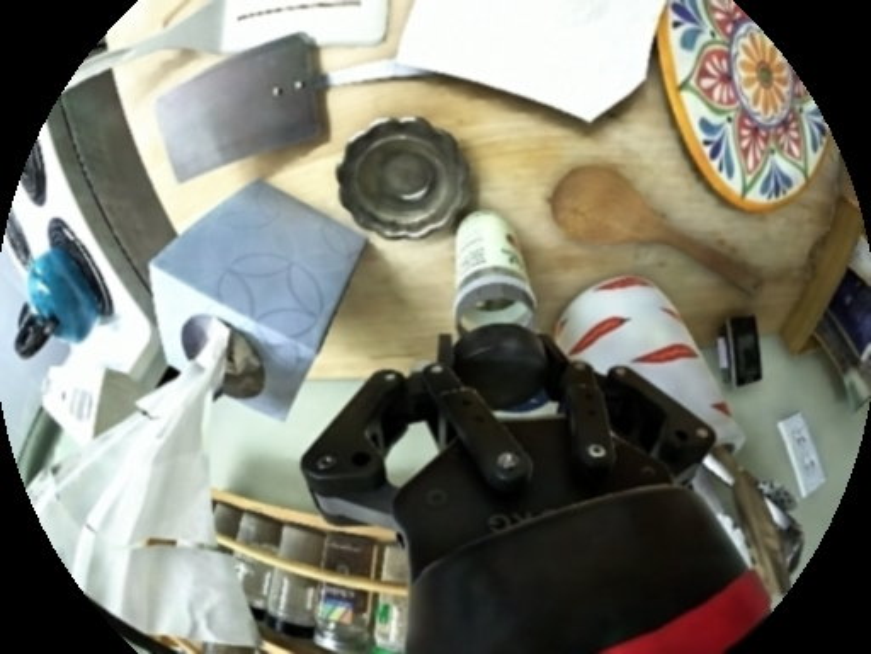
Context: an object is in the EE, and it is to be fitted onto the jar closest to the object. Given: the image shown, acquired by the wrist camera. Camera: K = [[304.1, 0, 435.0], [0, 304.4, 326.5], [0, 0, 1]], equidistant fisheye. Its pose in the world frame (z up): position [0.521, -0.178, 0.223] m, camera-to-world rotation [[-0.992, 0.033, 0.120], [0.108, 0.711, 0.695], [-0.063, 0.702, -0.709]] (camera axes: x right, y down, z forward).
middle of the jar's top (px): (497, 328)
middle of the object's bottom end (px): (496, 360)
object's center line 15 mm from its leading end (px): (500, 382)
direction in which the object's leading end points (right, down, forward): [0.01, -0.64, 0.77]
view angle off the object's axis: 47°
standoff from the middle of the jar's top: 15 mm
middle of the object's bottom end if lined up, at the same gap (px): (499, 349)
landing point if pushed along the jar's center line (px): (494, 340)

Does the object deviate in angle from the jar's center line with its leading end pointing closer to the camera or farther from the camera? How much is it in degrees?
farther, 4°

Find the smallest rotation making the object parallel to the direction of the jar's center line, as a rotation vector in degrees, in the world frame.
[-5, 4, 0]

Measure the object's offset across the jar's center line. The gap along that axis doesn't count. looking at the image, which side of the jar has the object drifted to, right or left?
left

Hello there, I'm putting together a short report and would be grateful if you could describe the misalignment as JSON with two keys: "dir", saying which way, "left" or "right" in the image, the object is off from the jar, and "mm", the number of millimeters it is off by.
{"dir": "left", "mm": 2}

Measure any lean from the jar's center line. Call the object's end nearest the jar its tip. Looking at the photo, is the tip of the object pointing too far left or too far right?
It's pointing too far left.

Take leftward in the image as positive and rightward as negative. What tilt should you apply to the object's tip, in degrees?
-4°

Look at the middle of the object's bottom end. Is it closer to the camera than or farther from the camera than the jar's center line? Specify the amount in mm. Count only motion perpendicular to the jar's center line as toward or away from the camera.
farther, 9 mm

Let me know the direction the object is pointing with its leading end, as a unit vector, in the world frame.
[0.06, 0.08, -0.99]

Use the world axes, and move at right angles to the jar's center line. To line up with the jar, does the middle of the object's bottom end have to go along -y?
yes
